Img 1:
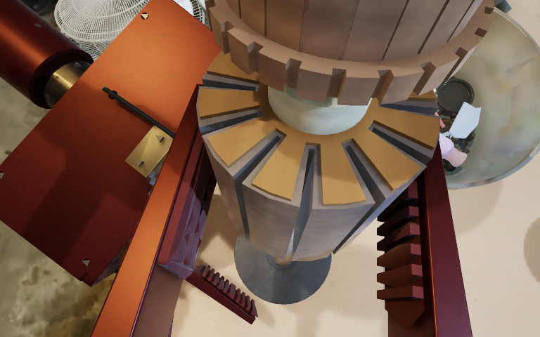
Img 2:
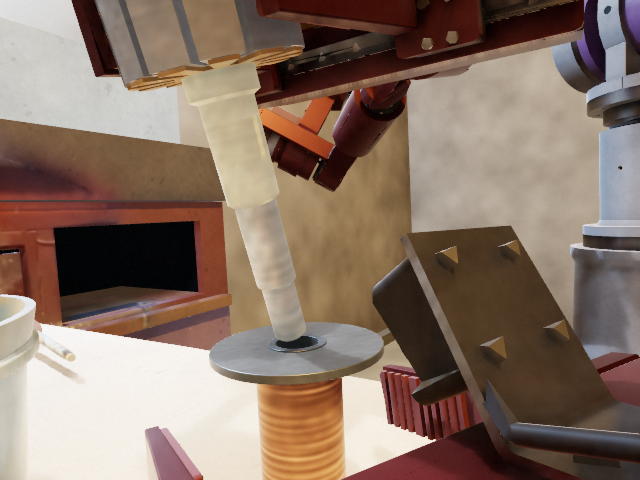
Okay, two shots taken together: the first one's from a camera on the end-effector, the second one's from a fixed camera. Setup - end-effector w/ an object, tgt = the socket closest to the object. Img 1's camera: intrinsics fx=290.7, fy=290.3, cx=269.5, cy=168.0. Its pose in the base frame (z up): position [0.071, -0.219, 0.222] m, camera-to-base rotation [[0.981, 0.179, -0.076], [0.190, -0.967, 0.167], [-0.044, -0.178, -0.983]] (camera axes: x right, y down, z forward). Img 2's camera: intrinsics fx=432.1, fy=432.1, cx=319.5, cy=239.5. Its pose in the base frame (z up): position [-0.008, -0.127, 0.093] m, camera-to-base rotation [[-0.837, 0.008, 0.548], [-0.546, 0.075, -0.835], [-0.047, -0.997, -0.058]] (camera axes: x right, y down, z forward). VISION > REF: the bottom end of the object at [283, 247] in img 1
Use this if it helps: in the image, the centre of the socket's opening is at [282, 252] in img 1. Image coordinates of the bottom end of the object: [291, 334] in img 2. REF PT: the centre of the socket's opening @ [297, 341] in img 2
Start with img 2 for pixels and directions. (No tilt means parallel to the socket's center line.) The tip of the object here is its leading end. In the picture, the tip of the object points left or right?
right

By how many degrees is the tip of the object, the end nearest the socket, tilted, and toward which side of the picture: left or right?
11° to the right

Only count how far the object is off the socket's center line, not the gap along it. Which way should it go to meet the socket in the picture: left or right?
Right

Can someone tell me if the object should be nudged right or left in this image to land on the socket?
It should be nudged right.

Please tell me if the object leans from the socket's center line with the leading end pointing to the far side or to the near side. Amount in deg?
15 degrees to the far side

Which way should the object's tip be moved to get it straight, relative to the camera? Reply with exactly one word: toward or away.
toward

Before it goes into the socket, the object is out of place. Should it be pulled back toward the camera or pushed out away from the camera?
Pushed out

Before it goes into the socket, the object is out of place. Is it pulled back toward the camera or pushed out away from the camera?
Pulled back
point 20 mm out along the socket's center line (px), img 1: [282, 256]
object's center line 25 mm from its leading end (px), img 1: [286, 234]
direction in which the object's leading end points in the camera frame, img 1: [-0.01, 0.48, 0.88]
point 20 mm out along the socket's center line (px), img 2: [294, 280]
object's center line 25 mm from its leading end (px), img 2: [271, 262]
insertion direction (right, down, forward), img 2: [0.05, 1.00, 0.06]
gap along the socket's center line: 3 mm
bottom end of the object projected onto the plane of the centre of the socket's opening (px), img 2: [292, 344]
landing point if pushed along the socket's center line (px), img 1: [283, 247]
